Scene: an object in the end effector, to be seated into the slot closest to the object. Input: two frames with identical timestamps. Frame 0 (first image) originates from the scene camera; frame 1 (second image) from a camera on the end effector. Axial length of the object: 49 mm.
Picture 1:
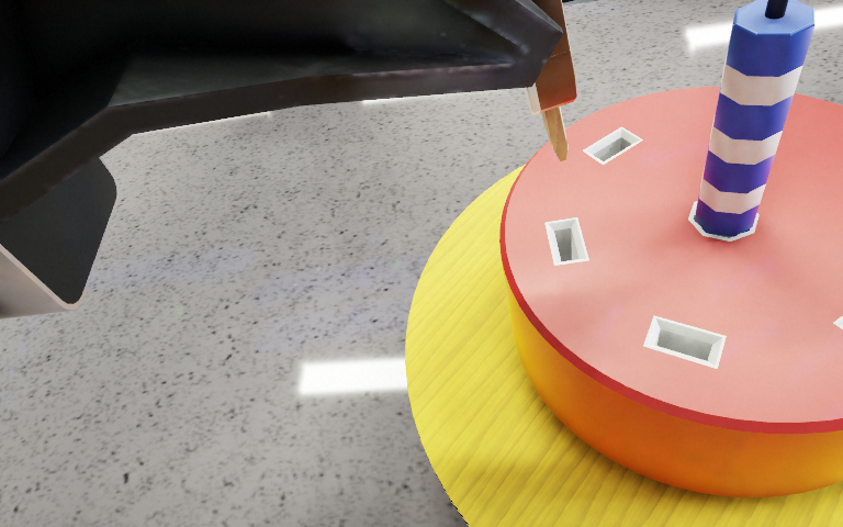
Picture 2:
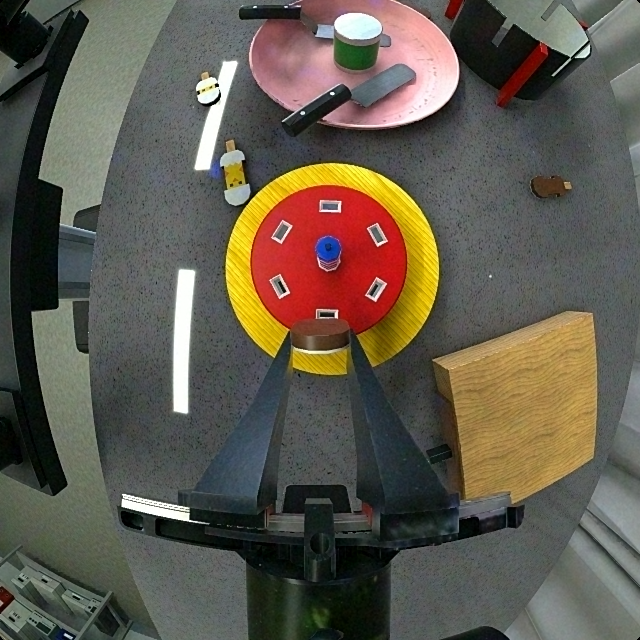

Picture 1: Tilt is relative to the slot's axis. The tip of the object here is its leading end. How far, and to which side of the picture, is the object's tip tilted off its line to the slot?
8° to the right
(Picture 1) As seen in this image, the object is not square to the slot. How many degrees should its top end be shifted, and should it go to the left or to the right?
8 degrees, to the right
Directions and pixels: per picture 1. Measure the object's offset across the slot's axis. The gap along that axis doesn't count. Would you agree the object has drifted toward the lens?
No
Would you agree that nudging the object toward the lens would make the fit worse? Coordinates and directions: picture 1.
No
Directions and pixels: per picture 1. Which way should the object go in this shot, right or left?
It should go right.
